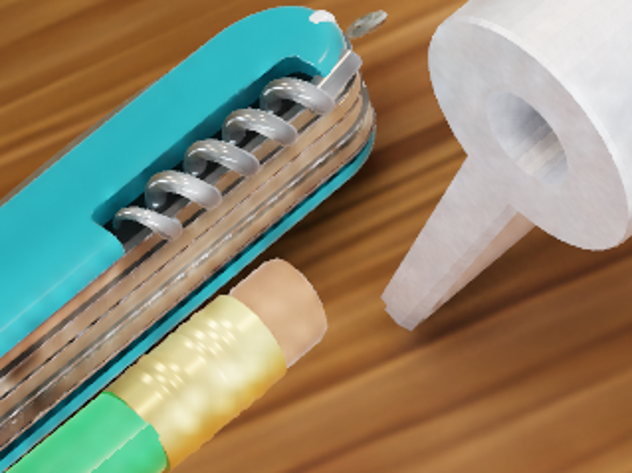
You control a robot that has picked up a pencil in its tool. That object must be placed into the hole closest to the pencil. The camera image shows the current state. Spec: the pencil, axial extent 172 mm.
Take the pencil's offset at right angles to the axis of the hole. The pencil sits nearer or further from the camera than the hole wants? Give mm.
Nearer, 3 mm.
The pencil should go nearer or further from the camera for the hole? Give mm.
Further, 3 mm.
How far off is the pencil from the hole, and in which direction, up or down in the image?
2 mm up
